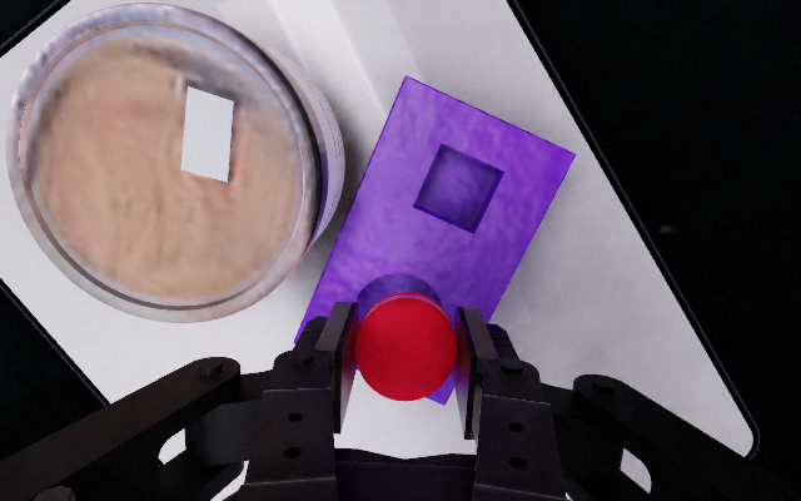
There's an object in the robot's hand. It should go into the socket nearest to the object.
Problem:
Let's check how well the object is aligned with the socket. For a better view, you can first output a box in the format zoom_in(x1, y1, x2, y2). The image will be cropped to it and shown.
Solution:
zoom_in(290, 190, 520, 420)
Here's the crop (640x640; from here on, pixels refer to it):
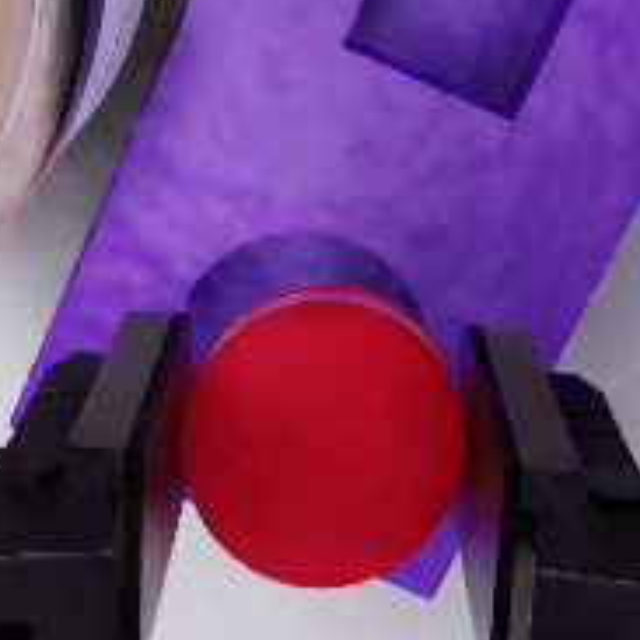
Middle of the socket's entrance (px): [299, 356]
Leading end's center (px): [322, 420]
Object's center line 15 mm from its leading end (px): [321, 448]
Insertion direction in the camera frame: [0.03, -0.25, 0.97]
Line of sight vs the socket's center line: 22°
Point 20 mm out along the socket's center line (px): [294, 423]
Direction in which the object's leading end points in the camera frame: [0.02, -0.01, 1.00]
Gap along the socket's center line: 22.4 mm
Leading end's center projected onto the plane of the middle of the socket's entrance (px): [325, 345]
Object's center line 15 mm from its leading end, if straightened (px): [319, 483]
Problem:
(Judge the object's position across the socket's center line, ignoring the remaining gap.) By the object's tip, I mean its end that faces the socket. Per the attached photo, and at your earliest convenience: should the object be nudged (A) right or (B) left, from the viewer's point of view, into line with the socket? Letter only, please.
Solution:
B
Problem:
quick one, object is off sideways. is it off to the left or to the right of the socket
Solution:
to the right
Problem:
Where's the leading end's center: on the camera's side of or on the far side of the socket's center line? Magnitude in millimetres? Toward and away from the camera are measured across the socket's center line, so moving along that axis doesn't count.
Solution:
Camera's side, 1.7 mm
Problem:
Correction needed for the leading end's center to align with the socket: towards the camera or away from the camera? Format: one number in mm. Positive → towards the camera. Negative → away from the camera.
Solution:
-1.7
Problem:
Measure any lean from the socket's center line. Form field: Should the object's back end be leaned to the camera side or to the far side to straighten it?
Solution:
The back end should be leaned 14° to the far side.
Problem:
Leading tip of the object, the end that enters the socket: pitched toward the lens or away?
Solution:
Away
